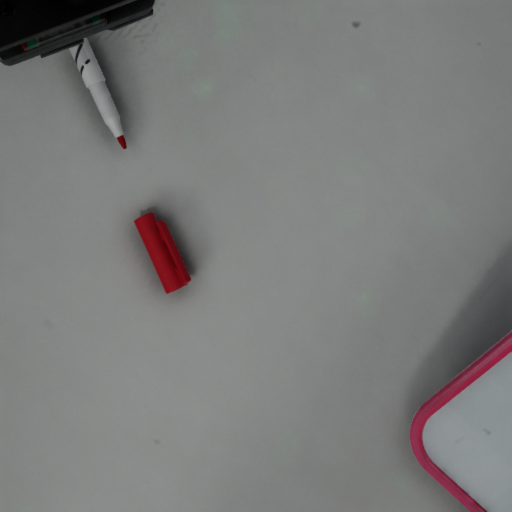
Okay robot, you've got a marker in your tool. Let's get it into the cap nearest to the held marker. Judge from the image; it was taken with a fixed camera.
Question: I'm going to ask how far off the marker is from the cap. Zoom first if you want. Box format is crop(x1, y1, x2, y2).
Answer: crop(70, 70, 240, 240)
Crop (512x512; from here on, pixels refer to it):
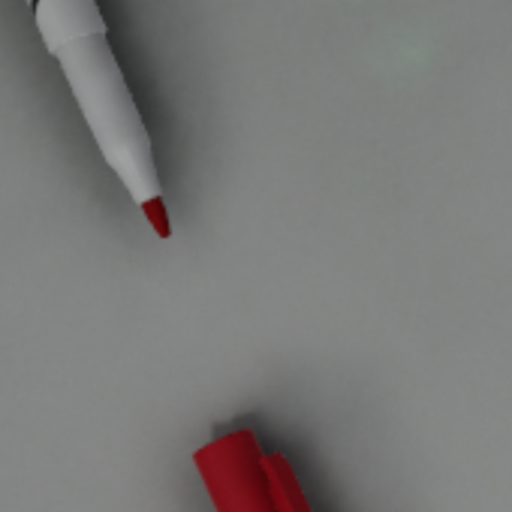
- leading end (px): [167, 237]
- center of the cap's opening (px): [221, 441]
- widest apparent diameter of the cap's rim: 56 px
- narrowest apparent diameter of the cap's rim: 6 px
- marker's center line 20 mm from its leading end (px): [117, 126]
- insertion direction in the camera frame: [0.43, 0.90, -0.03]
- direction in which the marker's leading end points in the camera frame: [0.41, 0.91, 0.01]
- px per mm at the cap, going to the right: 6.1
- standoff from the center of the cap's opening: 34.2 mm
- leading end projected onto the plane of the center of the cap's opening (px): [255, 424]

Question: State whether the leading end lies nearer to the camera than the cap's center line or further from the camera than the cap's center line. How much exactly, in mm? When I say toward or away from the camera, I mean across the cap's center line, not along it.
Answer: Can't tell exactly from this view: somewhere between 5.0 mm nearer and 14.0 mm further. I'd look again from closer, or from another side.

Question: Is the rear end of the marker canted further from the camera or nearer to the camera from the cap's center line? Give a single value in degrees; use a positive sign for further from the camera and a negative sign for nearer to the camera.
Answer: -2
